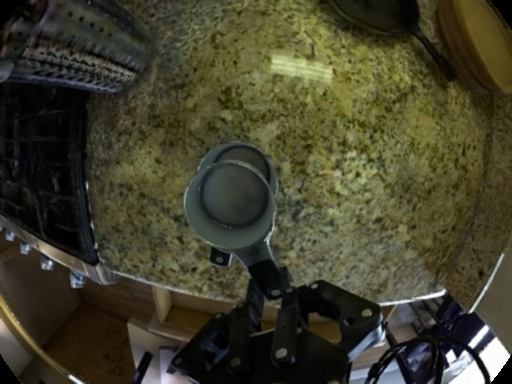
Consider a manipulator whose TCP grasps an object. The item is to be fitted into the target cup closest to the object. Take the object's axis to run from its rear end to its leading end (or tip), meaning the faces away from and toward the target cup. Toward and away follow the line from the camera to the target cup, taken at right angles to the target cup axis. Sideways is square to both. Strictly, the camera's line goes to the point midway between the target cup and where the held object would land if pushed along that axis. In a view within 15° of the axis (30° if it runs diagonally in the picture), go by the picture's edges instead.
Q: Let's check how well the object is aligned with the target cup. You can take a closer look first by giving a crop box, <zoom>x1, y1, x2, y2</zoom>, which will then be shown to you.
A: <zoom>170, 110, 320, 260</zoom>
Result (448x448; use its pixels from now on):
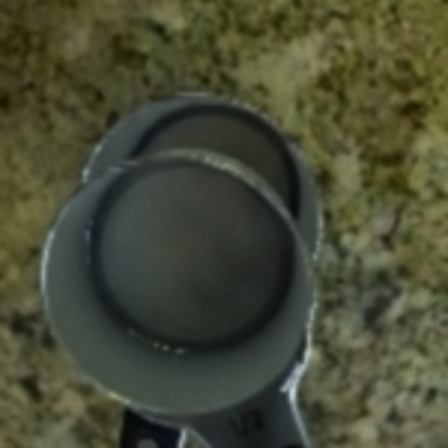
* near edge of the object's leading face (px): (240, 162)
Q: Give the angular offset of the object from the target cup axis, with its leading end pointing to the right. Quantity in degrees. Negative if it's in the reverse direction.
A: -1
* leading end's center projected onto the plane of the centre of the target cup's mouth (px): (200, 234)
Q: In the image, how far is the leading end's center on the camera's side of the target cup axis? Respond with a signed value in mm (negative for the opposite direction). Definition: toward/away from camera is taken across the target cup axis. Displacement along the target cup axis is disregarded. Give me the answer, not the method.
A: -4.1
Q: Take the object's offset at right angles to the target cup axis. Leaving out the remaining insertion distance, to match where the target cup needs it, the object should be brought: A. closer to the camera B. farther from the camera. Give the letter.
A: A
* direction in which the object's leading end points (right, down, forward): [0.02, -0.27, 0.96]
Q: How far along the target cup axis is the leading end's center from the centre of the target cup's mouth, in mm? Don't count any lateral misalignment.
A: Hard to tell at this size: about 8 to 30 mm. A closer look would settle it.
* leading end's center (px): (189, 256)
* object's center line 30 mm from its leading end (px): (174, 289)
